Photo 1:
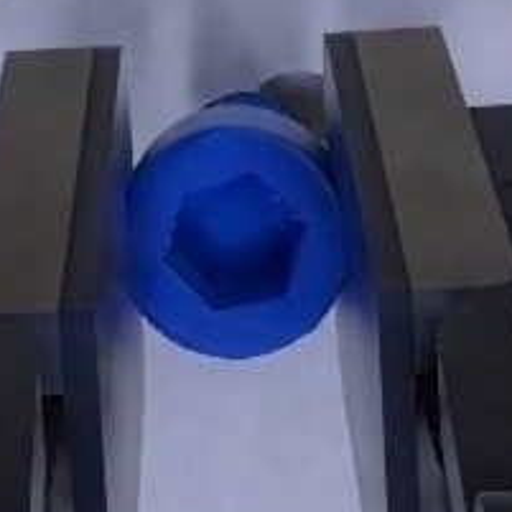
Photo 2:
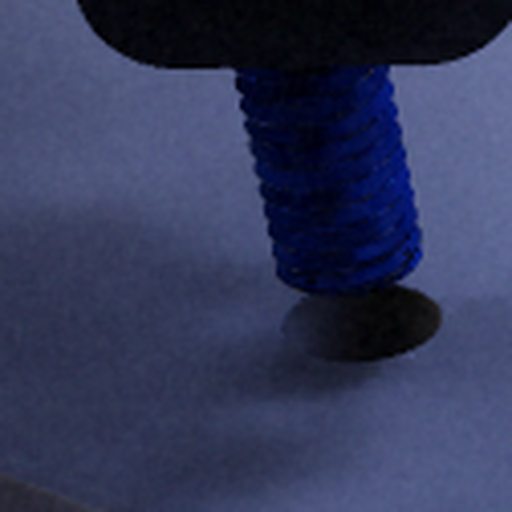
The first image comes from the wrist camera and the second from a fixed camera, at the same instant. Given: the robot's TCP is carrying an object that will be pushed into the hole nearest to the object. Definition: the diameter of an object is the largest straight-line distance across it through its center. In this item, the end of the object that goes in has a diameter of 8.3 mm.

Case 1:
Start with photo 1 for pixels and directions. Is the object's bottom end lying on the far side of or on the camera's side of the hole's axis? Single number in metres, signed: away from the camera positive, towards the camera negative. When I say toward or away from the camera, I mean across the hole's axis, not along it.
0.000
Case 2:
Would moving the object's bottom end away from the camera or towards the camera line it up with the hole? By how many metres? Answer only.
0.000 m
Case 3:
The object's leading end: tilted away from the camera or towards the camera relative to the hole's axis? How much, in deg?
6 degrees away
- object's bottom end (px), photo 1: (245, 154)
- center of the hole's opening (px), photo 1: (301, 137)
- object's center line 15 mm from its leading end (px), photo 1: (238, 198)
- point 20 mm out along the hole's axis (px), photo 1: (298, 232)
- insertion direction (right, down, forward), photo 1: [0.05, -0.09, 0.99]
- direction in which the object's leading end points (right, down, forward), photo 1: [0.05, 0.03, 1.00]
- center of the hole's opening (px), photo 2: (361, 319)
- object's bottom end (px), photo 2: (351, 264)
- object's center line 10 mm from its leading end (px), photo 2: (318, 104)
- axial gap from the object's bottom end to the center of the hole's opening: 0.006 m
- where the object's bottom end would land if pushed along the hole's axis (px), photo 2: (358, 351)
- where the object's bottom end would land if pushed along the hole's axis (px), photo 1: (248, 129)
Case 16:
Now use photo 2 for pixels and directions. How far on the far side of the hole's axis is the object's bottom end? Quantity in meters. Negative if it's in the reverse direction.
-0.004
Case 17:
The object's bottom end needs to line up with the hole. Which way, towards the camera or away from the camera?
away
